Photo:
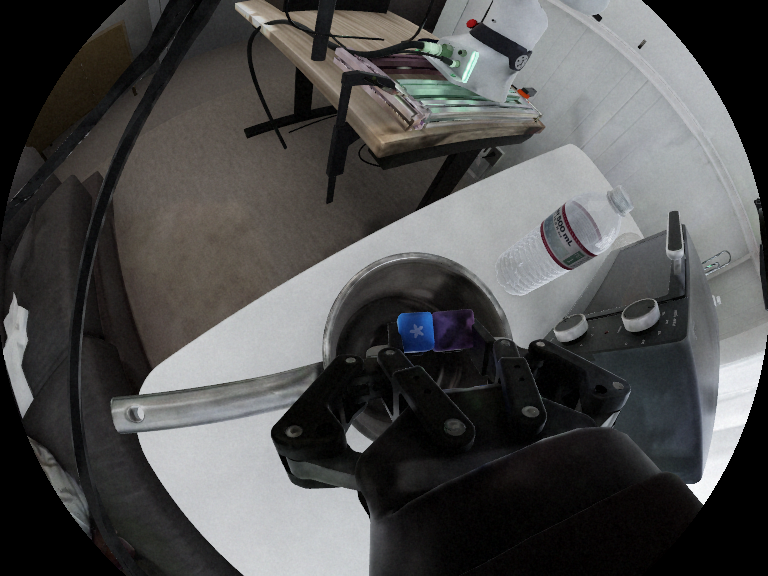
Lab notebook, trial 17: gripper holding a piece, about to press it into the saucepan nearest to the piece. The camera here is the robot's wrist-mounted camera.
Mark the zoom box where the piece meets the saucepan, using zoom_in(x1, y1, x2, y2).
zoom_in(170, 80, 600, 510)
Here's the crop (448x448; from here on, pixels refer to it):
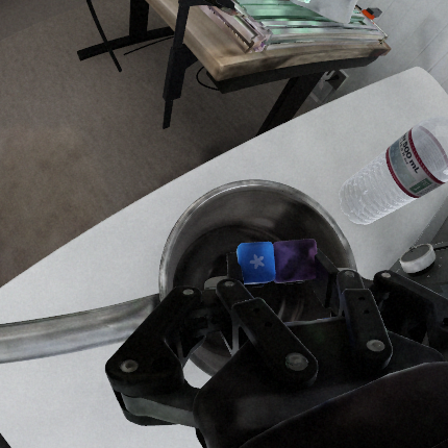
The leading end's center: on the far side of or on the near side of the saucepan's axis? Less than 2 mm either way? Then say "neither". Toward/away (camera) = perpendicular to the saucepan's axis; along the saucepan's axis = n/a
Near side
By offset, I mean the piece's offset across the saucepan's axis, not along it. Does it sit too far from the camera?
No.
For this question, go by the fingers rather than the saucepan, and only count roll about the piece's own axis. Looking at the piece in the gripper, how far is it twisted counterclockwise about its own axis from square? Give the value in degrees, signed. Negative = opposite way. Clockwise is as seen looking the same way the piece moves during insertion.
1
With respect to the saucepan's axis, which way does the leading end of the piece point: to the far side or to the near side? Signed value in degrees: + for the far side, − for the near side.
14
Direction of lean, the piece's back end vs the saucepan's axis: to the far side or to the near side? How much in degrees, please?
Near side, 14 deg
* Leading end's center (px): (270, 266)
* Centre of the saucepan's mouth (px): (274, 280)
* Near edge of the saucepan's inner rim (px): (171, 315)
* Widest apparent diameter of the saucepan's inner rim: 201 px
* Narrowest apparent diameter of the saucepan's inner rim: 187 px
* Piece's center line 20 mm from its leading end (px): (276, 262)
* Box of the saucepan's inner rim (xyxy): [166, 184, 355, 384]
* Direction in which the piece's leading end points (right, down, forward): [0.00, 0.30, 0.95]
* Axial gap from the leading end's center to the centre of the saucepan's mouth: 0.84 cm
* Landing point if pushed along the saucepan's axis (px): (265, 268)
